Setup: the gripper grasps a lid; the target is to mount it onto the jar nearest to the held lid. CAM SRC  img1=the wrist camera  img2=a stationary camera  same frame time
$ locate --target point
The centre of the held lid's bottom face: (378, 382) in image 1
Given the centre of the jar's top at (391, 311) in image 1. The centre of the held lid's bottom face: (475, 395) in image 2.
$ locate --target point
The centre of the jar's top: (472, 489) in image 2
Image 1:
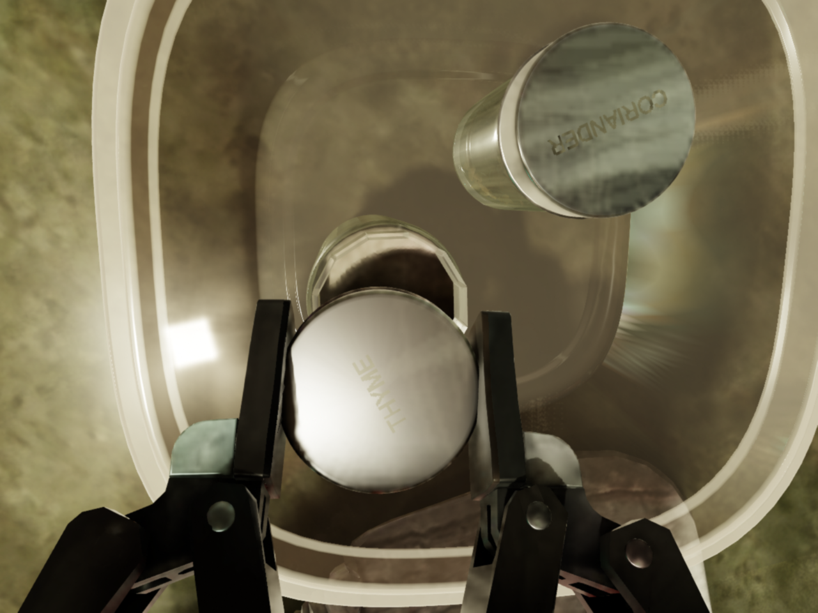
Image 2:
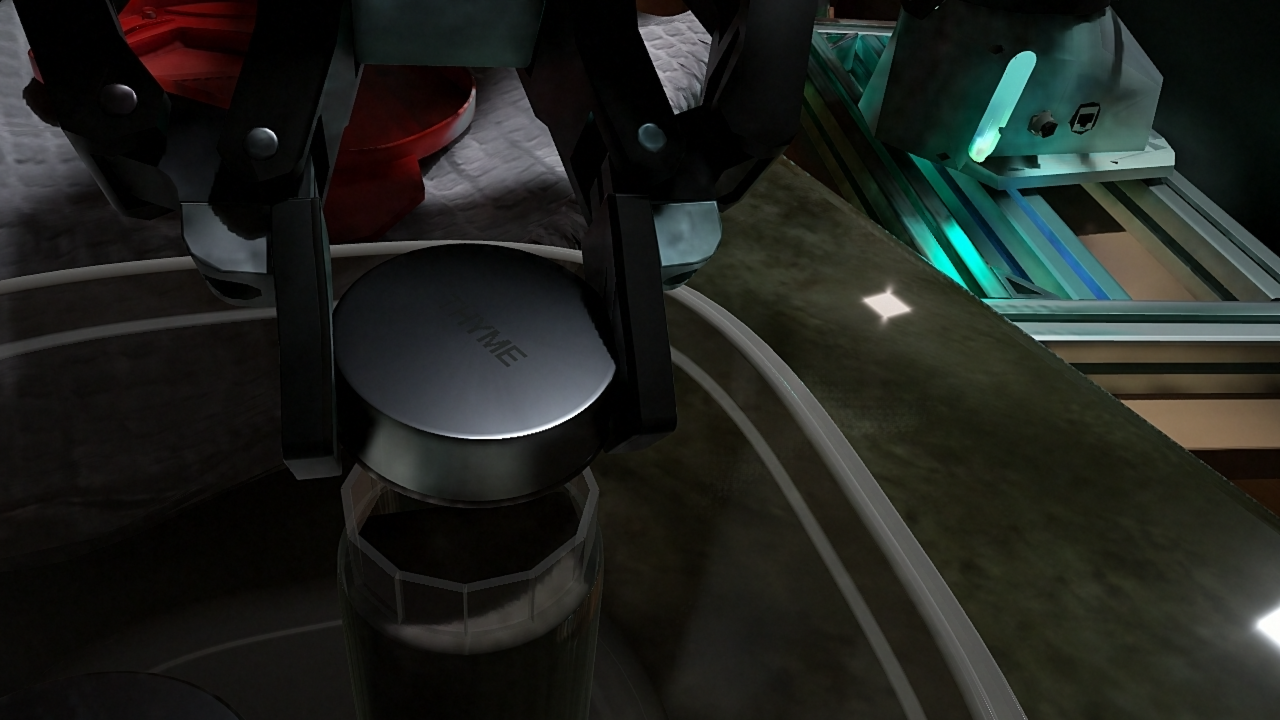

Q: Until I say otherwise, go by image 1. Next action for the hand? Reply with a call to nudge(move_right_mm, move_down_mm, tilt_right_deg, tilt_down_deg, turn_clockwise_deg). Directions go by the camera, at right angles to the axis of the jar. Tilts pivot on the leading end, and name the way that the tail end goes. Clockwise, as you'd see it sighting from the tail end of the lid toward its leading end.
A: nudge(3.3, -16.0, 2, 7, 0)
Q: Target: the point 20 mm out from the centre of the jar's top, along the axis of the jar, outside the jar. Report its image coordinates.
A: (399, 328)
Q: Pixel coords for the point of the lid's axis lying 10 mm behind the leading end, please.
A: (379, 390)
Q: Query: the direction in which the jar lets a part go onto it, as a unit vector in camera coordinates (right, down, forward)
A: [-0.11, -0.17, 0.98]
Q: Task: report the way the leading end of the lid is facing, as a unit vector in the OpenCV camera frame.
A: [-0.08, -0.05, 1.00]
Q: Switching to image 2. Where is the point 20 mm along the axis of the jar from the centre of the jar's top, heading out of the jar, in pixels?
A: (470, 385)
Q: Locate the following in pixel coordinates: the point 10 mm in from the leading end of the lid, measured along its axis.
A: (478, 350)
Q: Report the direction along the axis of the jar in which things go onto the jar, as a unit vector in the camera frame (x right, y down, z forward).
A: [-0.09, 0.79, 0.61]
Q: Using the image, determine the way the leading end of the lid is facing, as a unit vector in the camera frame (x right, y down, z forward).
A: [-0.16, 0.71, 0.69]
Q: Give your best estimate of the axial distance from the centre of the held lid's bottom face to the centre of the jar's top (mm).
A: 4.4
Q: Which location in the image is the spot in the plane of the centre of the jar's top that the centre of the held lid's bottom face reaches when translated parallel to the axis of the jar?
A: (475, 416)
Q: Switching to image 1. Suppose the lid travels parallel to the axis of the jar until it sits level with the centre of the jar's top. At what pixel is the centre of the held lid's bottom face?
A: (377, 376)
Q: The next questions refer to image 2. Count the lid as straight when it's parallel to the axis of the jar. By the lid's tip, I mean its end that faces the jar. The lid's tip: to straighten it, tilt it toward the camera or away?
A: Toward, by 7°.
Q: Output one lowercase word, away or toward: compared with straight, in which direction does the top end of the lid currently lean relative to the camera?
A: toward
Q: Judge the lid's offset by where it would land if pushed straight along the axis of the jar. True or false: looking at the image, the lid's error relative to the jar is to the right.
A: True
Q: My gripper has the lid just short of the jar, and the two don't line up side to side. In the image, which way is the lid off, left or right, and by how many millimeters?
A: Right, 0.7 mm
